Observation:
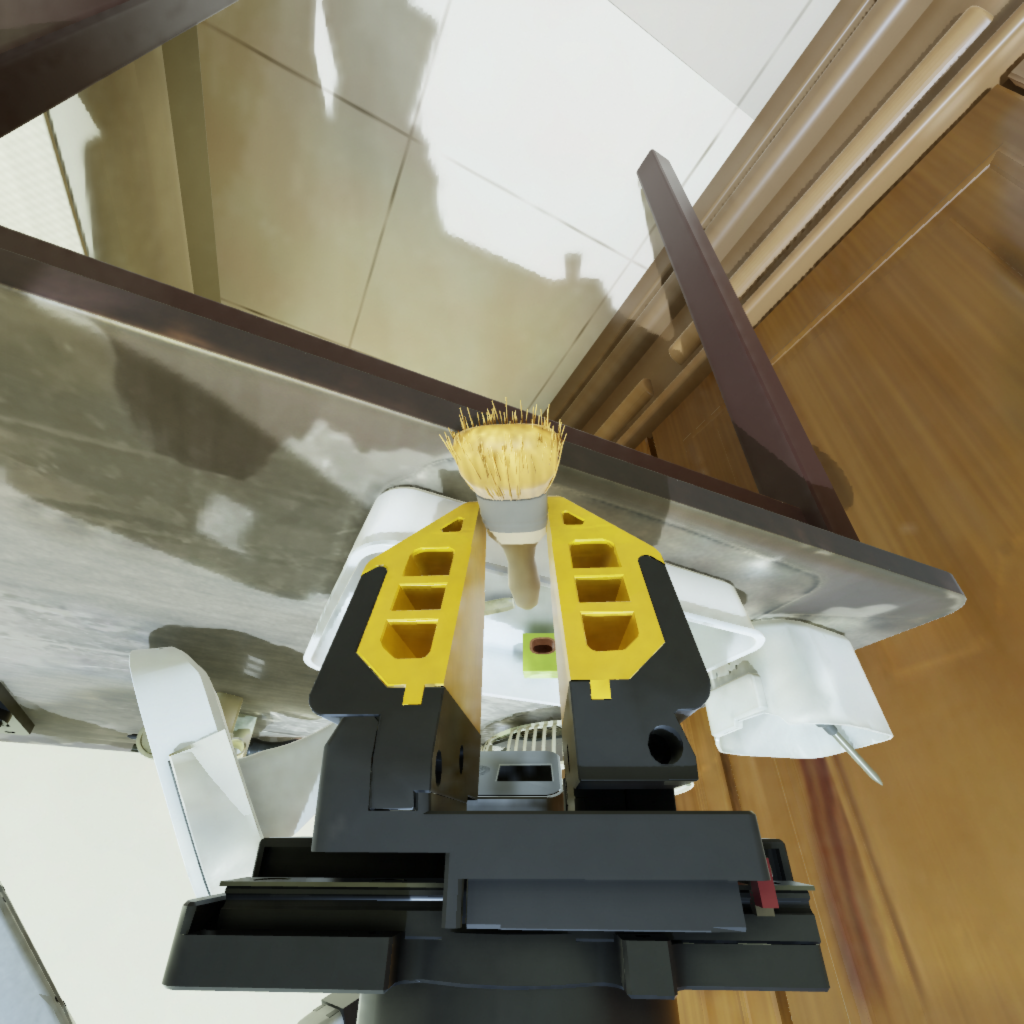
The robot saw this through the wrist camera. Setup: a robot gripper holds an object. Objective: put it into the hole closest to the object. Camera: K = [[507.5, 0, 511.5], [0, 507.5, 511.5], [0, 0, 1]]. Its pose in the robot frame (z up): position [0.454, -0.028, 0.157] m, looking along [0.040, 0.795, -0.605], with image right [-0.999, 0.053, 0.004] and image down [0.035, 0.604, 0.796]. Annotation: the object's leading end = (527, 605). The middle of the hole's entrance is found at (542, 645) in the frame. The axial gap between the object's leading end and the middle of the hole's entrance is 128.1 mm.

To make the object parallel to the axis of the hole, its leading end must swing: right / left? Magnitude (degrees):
left, 1 degree
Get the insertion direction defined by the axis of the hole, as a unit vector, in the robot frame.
[0.00, 0.98, -0.22]
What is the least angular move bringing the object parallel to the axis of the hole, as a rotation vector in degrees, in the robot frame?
[-1, 0, -1]
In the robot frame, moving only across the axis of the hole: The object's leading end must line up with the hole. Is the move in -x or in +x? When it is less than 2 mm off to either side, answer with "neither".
-x
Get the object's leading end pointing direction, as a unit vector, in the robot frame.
[-0.01, 0.98, -0.21]
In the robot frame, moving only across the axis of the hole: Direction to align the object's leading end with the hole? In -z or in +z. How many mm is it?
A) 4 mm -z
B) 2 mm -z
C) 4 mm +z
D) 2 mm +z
A
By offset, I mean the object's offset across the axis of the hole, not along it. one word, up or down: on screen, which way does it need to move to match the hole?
up
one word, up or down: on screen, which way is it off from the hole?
down
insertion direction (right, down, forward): [0.05, 0.42, 0.91]
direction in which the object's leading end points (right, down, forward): [0.06, 0.43, 0.90]
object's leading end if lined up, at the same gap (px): (543, 595)
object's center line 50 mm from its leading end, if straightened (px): (524, 570)
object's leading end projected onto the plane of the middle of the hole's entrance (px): (531, 652)
